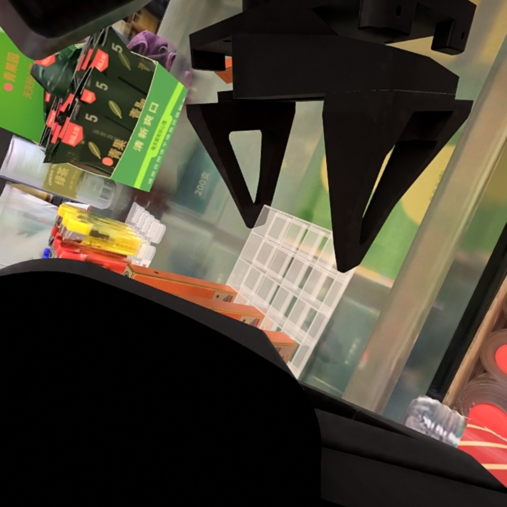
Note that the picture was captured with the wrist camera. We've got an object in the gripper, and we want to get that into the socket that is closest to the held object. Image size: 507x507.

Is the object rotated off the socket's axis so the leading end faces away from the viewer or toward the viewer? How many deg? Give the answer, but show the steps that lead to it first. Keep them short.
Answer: Leading end at (282, 352)
10 mm back along its center line: (271, 351)
If it were straight, that would be at (270, 352)
The difference has a component of 1.1 px toward the viewer
At about 1.58 px/mm, that's 1.1 / 1.58 = 0.7 mm
Its tail end leans asin(0.7 / 10) = 4° that way, so its leading end points away from the viewer
Final answer: away, 4°

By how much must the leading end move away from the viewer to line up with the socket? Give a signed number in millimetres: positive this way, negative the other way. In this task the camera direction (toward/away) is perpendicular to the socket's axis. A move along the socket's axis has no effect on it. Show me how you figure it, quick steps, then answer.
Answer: Leading end at (282, 352), socket at (283, 352)
Gap along the axis ≈ 1.0 mm
Pushed straight in, it lands at (283, 352)
Its miss has a component of 0.5 px toward the viewer
Scale that way ≈ 1.55 px/mm
Offset = 0.5 / 1.55 = 0.3 mm
Final answer: 0.3
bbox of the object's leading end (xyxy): [267, 331, 298, 373]
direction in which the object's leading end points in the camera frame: [0.61, 0.27, 0.74]
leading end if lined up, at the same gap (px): (281, 352)
